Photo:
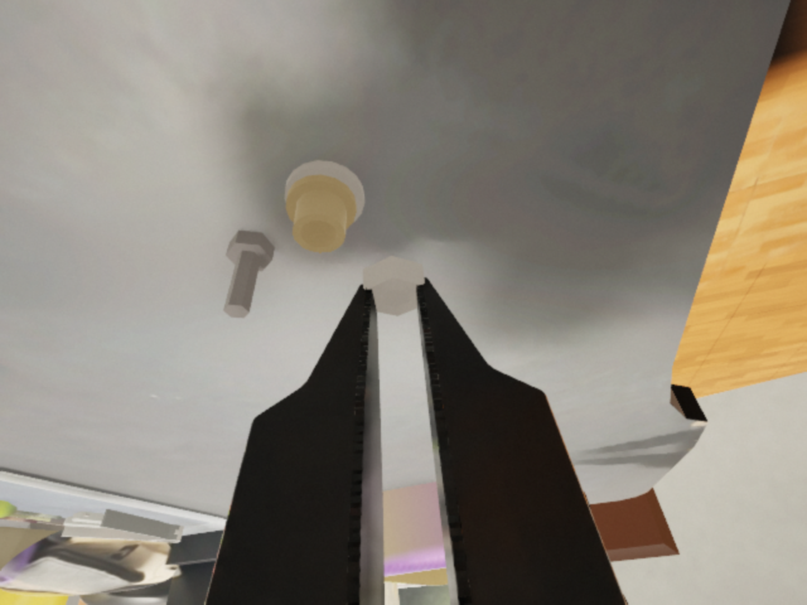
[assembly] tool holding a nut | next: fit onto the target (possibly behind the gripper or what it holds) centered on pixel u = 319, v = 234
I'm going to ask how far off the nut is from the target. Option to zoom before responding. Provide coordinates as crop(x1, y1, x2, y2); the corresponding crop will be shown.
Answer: crop(180, 20, 480, 320)
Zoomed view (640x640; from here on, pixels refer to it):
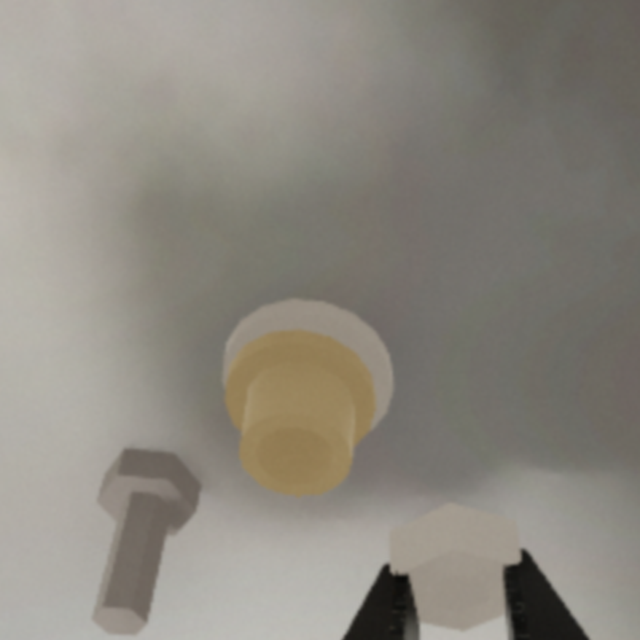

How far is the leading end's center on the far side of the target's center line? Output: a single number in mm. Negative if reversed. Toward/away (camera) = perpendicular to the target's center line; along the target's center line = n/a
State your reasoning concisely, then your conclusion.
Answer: Leading end at [455, 548], target at [296, 457]
Gap along the axis ≈ 6.2 mm
Pushed straight on, it lands at [452, 499]
Its miss has a component of 37.0 px further from the camera
Scale that way ≈ 7.8 px/mm
Offset = 37.0 / 7.8 = 4.7 mm
Final answer: 4.7
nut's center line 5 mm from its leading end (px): [458, 593]
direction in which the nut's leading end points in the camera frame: [-0.07, -0.84, 0.54]
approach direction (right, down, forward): [-0.06, -0.79, 0.61]
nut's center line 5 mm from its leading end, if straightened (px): [458, 591]
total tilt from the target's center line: 4°
